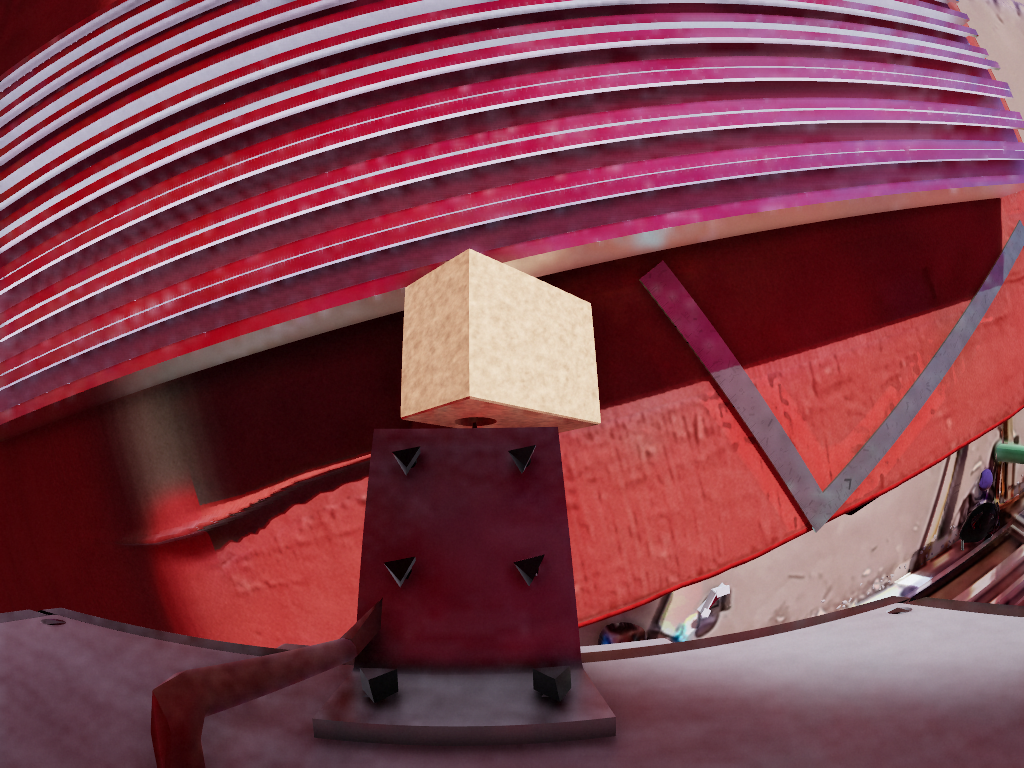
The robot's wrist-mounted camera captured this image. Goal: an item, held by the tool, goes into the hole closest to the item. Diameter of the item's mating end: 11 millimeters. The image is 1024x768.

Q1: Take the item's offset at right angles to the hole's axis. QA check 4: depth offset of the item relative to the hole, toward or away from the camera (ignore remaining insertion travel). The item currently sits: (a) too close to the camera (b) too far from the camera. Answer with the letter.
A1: a
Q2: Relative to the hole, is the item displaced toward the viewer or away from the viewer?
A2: Toward the viewer
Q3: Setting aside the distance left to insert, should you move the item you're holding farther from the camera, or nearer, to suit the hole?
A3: Farther
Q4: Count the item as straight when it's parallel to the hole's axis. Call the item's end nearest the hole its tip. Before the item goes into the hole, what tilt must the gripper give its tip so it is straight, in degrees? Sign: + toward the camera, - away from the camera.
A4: +12.0°
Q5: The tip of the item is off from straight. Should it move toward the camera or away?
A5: toward
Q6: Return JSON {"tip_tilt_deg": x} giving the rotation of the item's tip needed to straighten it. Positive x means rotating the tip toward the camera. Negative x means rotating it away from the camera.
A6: {"tip_tilt_deg": 12.0}
